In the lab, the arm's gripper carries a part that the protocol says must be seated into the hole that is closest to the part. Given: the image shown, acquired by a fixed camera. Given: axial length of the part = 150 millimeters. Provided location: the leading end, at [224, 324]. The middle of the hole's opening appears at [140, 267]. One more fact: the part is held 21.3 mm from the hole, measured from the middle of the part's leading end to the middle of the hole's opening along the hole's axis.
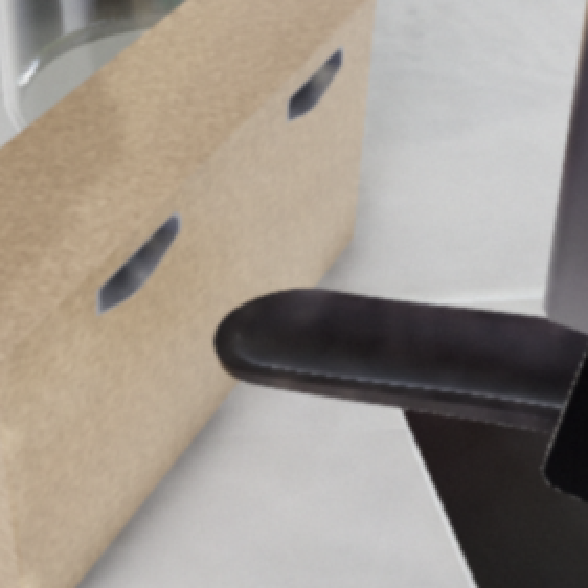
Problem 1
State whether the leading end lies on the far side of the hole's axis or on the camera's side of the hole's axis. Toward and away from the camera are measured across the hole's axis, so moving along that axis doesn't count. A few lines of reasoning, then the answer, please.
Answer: Leading end at [224, 324], hole at [140, 267]
Gap along the axis ≈ 21.3 mm
Pushed straight in, it lands at [113, 286]
Its miss has a component of 20.0 px towards the camera
Scale that way ≈ 2.33 px/mm
Offset = 20.0 / 2.33 = 8.6 mm
=> camera's side
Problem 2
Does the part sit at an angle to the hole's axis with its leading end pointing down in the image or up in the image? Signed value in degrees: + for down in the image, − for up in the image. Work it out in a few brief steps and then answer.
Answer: Leading end at [224, 324]
30 mm back along its center line: [410, 357]
If it were straight, that would be at [411, 388]
The difference has a component of 29.0 px up in the image
At about 6.65 px/mm, that's 29.0 / 6.65 = 4.4 mm
Its rear end leans asin(4.4 / 30) = 8° that way, so its leading end points down in the image
=> 8
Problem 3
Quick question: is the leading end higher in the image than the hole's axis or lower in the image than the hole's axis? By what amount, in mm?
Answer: 5.0 mm lower
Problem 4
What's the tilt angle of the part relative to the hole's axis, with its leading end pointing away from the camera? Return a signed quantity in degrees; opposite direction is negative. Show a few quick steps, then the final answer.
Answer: If it were straight, the part would be seen about 71° from end-on
It's seen about 62° from end-on
Its rear end leans 71 - 62 = 9° towards the camera, so its leading end points away from the camera
=> 9
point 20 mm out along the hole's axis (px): [243, 300]
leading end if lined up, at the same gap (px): [250, 302]
